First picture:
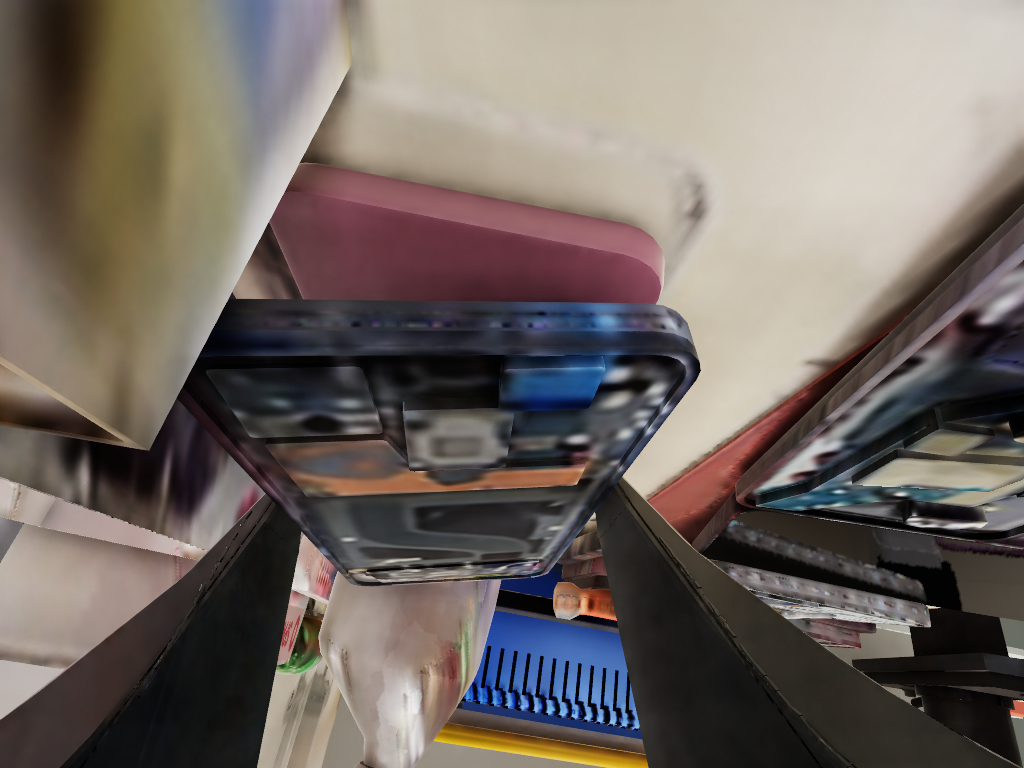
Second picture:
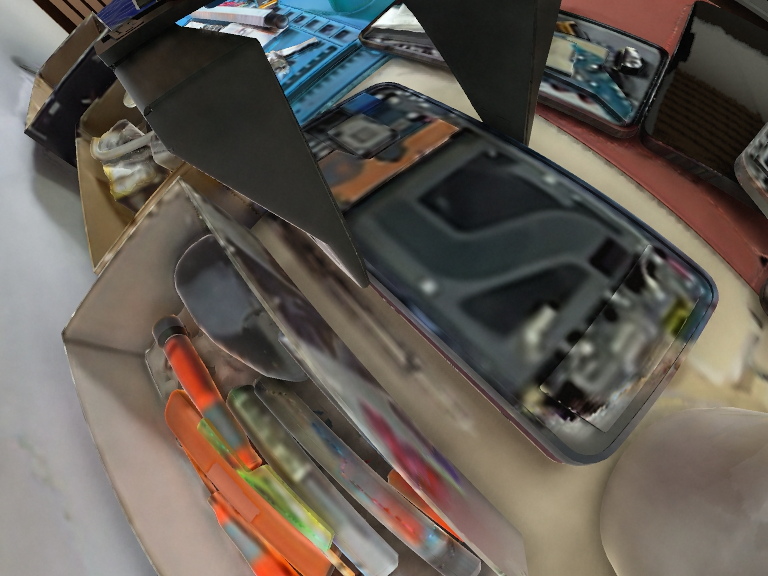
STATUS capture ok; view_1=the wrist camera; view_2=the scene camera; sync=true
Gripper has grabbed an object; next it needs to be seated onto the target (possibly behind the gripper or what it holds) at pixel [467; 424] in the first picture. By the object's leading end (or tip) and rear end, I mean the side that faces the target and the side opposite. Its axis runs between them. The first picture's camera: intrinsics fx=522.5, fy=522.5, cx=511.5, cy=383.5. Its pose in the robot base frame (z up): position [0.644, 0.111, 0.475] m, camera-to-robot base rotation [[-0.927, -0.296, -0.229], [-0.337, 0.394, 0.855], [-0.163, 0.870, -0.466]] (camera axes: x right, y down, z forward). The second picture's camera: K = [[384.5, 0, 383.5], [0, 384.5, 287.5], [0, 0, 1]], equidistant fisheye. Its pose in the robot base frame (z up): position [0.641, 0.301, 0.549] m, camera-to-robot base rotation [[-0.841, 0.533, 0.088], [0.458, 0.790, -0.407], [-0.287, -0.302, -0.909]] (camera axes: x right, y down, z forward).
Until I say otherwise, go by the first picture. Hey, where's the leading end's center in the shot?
(450, 495)

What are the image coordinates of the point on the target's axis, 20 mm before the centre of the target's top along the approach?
(452, 489)

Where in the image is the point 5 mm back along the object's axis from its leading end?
(450, 513)

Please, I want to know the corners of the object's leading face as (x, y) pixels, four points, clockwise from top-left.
(148, 295), (709, 295), (543, 556), (355, 567)

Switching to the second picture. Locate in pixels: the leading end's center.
(462, 219)

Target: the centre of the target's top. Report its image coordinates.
(479, 255)

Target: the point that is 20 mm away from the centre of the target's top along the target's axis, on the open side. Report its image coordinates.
(475, 232)

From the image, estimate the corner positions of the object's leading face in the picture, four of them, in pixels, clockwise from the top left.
(255, 173), (387, 91), (711, 299), (588, 491)

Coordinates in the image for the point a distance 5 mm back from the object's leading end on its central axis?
(462, 208)

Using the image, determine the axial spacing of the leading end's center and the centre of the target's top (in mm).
23

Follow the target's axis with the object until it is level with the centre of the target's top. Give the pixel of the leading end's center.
(469, 247)

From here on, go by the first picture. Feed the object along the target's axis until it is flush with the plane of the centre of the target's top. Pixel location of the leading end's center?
(467, 416)

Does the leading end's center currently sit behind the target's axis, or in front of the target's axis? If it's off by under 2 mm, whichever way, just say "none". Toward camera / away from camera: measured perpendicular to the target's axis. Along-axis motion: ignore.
in front

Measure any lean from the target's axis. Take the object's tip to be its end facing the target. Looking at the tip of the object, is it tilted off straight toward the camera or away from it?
Away

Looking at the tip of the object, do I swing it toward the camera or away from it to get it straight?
Toward

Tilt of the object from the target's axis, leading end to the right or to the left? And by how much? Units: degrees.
13° left

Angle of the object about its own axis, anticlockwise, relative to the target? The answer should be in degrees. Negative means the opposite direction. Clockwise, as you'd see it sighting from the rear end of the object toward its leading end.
0

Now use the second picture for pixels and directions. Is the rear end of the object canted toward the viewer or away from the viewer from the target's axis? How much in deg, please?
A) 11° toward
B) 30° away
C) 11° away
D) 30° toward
C

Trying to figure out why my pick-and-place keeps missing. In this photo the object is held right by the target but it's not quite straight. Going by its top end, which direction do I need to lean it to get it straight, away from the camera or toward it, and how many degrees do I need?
Toward the camera, 11°
